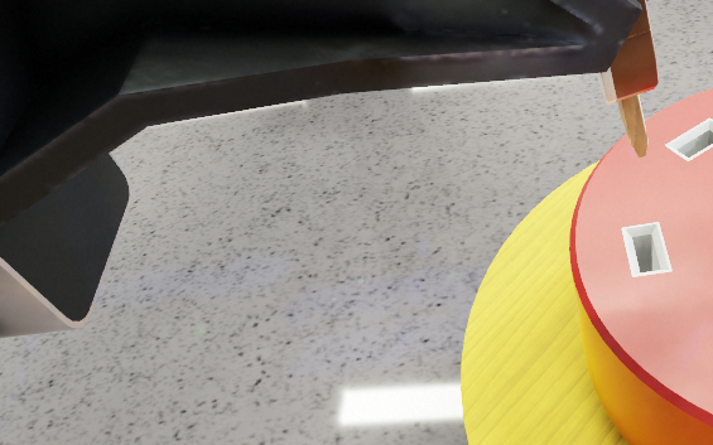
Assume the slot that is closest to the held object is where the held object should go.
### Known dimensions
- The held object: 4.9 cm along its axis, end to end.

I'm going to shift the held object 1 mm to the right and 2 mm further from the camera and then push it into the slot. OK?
No. That move goes the wrong way. Swing the held object's back end 8° to the right, pivoting on its lower end. Twist it 3° clockwise, as seen from its back end. Shift the held object 1 mm to the right and 2 mm nearer to the camera. Then guide it straight in.
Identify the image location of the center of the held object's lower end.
(638, 145)
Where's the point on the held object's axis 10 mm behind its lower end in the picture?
(628, 101)
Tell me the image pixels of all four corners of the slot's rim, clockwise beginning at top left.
(627, 230), (654, 226), (665, 268), (636, 272)
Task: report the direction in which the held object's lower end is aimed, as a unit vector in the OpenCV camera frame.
[0.34, 0.61, 0.72]
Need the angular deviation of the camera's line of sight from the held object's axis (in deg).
49
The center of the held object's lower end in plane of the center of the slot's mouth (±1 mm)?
no
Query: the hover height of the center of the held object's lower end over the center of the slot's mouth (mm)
27
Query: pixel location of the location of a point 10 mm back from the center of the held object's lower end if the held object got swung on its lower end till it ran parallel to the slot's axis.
(636, 100)
